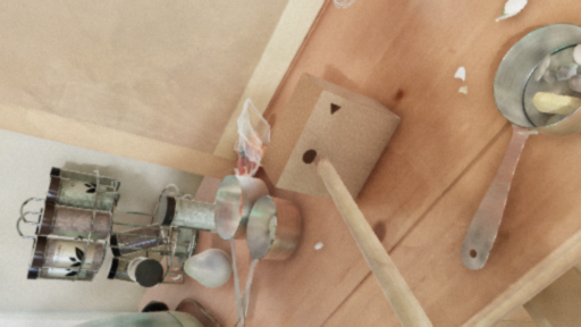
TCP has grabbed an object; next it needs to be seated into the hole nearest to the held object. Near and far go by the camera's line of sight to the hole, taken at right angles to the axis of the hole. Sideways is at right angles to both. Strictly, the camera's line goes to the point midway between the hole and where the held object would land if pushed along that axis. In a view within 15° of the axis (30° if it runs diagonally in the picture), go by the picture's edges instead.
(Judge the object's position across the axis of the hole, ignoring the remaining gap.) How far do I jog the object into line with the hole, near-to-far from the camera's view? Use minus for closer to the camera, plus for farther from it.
+6.9 mm
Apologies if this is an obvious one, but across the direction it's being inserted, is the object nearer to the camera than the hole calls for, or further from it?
nearer
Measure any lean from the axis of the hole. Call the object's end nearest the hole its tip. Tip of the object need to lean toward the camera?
Yes
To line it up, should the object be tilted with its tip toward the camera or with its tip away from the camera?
Tilt it 9° with its tip toward the camera.
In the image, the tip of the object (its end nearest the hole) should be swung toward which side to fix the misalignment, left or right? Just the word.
left
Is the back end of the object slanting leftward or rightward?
It slants leftward.
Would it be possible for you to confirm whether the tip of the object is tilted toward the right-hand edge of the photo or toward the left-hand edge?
It is tilted toward the right-hand edge.
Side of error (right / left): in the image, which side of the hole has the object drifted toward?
Right
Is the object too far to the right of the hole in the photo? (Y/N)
Y
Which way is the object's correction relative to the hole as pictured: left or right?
Left
